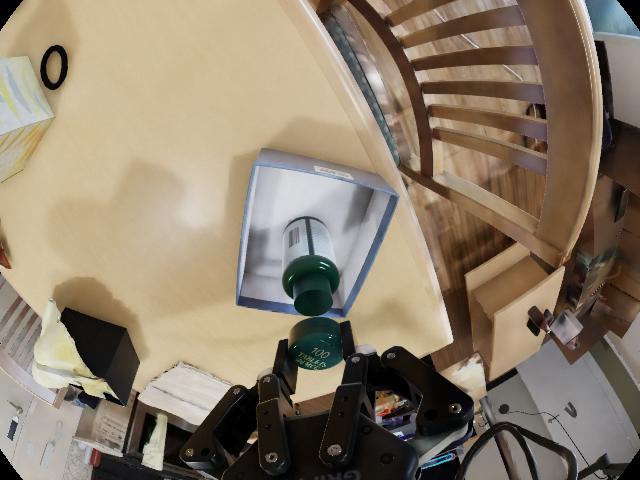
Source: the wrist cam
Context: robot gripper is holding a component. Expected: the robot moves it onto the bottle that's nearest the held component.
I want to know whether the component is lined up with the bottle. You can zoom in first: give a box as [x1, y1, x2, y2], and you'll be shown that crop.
[270, 250, 390, 370]
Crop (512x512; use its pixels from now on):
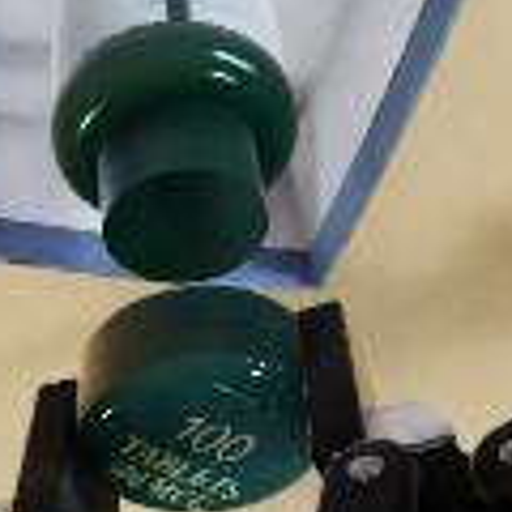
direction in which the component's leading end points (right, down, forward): [-0.09, -0.46, 0.89]
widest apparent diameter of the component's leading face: 237 px
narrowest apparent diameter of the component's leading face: 155 px
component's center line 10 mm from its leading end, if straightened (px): (203, 414)
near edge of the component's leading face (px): (188, 282)
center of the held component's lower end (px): (197, 366)
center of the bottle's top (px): (186, 229)
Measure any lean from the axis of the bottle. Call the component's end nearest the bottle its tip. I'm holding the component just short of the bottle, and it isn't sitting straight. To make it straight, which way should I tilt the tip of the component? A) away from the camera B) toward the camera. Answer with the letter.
B
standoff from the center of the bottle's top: 30.3 mm
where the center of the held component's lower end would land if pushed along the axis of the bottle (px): (182, 236)
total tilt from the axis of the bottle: 5 deg
